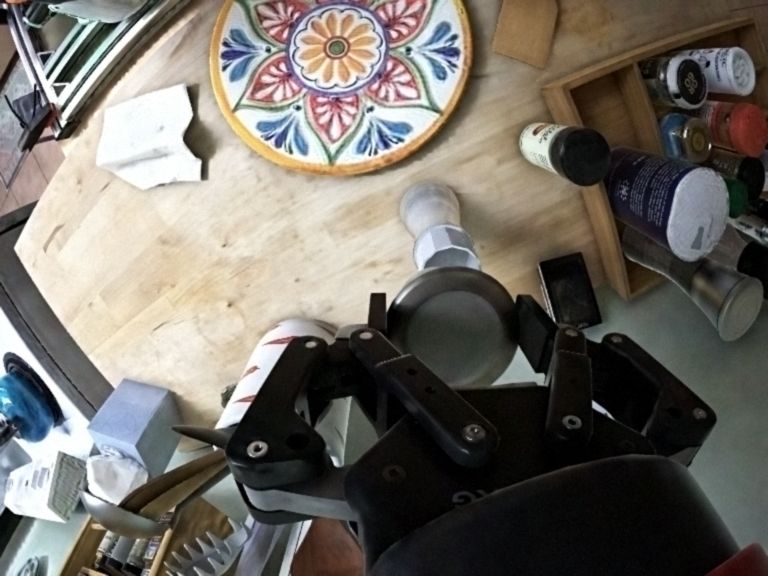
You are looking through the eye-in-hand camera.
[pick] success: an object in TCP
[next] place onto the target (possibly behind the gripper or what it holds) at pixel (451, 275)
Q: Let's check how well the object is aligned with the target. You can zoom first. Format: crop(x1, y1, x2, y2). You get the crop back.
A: crop(310, 170, 530, 390)
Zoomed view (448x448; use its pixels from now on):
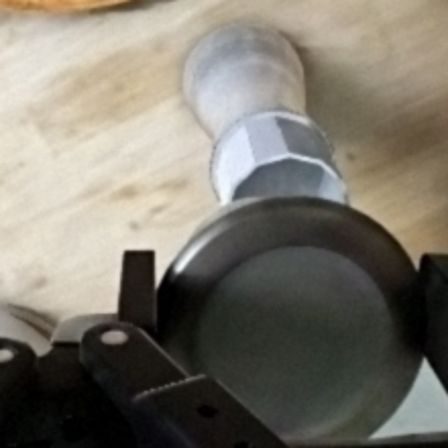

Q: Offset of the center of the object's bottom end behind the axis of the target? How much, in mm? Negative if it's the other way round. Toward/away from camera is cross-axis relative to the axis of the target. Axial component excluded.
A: 6

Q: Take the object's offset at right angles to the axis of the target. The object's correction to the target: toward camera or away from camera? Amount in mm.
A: Toward camera, 6 mm.

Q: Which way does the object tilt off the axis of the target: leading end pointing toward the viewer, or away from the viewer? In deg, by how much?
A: Away, 14 degrees

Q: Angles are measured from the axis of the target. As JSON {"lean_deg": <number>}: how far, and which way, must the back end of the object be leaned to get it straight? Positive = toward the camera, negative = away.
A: {"lean_deg": -14}

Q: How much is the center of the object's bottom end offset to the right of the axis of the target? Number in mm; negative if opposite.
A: -14

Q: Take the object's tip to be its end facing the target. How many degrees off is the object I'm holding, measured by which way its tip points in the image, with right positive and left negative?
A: -5°

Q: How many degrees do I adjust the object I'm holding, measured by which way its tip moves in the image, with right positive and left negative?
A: 5°
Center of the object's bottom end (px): (258, 274)
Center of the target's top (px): (288, 214)
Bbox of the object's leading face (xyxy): [179, 196, 334, 349]
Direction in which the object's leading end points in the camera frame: [0.01, -0.20, 0.98]
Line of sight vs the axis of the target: 26 degrees
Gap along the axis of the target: 23 mm
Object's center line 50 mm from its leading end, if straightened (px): (277, 375)
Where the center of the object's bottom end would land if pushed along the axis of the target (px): (251, 240)
